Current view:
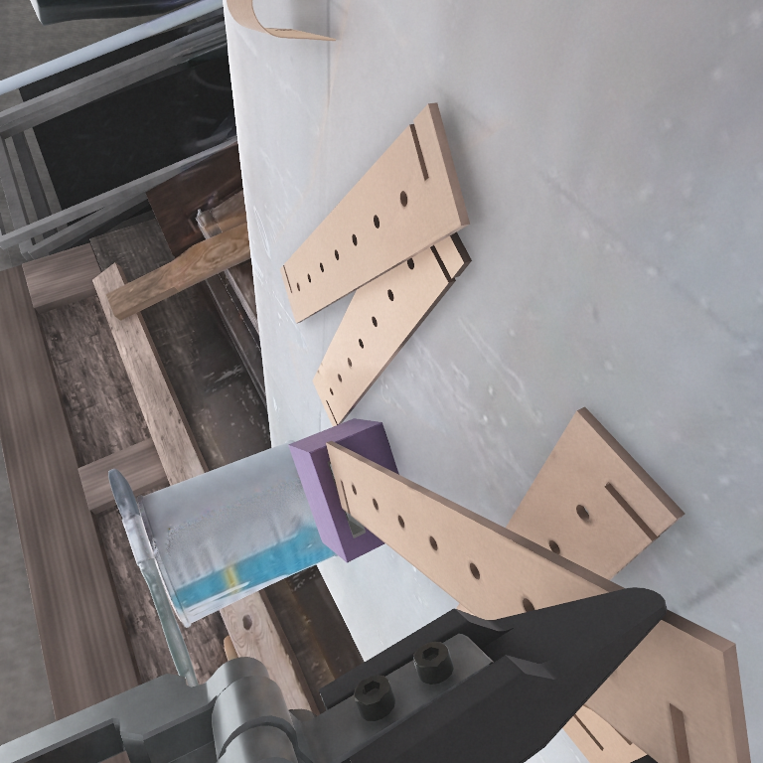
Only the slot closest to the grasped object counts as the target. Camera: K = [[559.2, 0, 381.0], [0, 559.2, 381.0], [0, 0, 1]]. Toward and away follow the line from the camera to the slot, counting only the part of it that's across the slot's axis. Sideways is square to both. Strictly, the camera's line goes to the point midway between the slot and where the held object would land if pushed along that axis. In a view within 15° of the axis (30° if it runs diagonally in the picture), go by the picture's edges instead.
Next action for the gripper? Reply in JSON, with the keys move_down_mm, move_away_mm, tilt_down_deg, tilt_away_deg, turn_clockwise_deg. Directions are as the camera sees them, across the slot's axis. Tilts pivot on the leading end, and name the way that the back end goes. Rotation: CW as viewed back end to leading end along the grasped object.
{"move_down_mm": 7.8, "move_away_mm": 10.4, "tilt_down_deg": -4, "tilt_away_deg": -2, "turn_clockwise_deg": -4}

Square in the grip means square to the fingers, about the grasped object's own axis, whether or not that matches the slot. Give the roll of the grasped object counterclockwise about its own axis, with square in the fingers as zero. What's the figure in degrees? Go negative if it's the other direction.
-5

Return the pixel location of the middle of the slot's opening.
(346, 497)

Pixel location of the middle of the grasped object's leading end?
(336, 474)

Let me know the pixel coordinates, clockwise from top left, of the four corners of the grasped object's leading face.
(325, 442), (331, 440), (347, 506), (342, 508)

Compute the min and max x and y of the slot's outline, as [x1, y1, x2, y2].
[328, 459, 364, 535]

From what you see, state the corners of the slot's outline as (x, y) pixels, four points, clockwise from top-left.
(328, 464), (340, 459), (364, 529), (353, 535)

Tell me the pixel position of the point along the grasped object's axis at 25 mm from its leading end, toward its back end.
(355, 487)

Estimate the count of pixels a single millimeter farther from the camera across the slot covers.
1.9

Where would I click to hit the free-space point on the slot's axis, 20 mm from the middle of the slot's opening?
(361, 505)

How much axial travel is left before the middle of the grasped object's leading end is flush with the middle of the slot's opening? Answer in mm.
1 mm

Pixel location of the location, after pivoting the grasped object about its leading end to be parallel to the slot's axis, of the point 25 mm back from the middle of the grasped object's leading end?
(355, 482)

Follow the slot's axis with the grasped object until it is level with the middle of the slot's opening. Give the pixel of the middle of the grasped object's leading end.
(336, 474)

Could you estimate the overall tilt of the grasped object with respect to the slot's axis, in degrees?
4
